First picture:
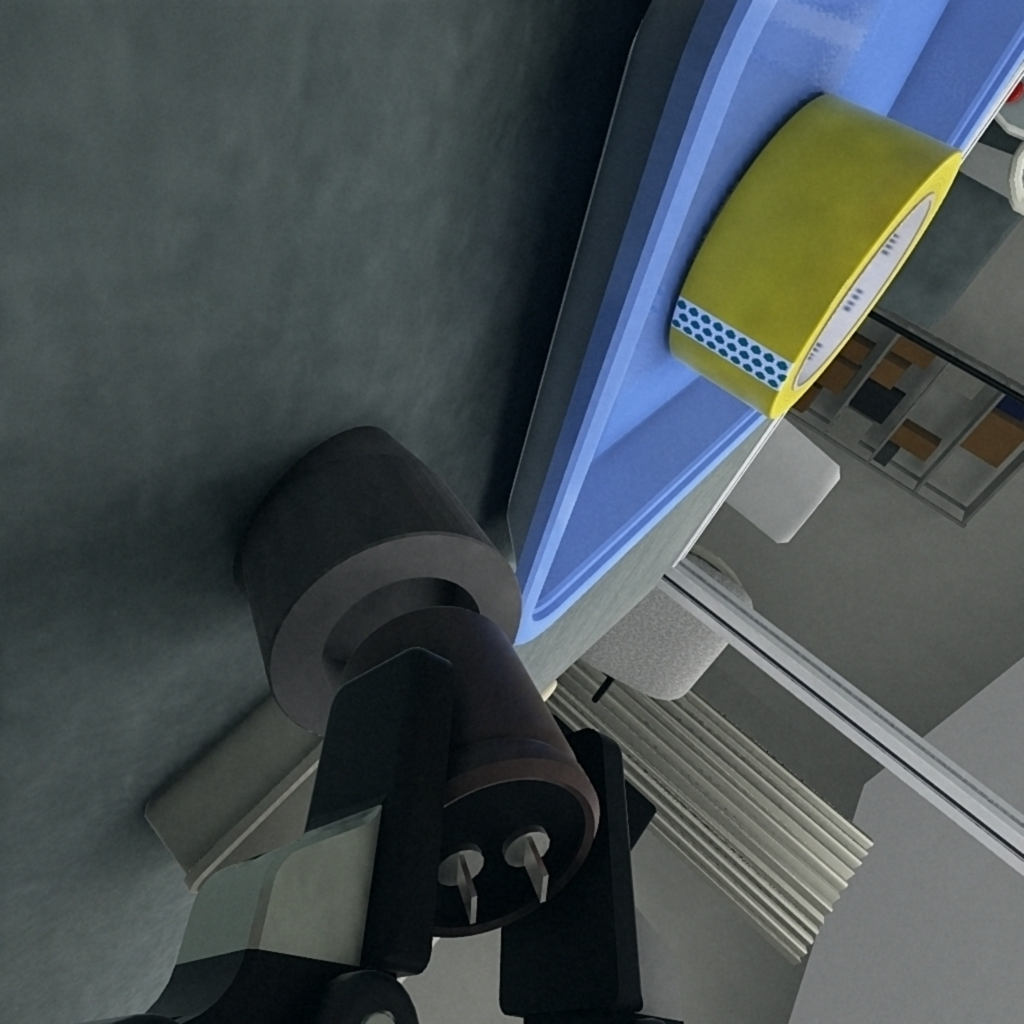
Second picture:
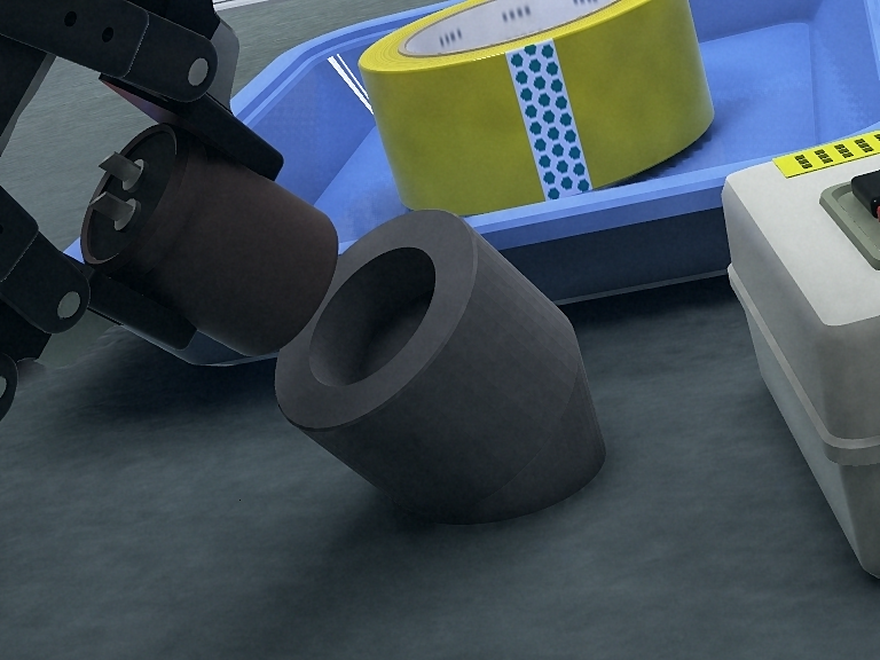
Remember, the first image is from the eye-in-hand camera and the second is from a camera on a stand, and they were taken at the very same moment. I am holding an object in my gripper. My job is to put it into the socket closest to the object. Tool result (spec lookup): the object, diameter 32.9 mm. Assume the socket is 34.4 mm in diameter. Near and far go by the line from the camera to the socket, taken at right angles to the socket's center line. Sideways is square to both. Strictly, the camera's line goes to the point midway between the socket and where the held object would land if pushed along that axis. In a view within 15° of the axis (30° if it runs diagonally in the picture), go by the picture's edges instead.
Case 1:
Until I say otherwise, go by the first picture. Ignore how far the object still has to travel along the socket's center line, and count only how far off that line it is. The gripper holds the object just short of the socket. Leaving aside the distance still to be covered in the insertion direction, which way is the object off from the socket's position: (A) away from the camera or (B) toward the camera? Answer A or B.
B
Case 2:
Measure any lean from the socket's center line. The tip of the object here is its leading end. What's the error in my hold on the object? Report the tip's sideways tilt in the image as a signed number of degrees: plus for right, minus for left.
4°
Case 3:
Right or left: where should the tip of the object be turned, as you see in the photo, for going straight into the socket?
left
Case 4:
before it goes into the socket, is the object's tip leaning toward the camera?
no
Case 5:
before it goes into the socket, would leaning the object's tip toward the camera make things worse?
no
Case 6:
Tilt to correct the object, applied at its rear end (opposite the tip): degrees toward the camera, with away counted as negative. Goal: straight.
-7°
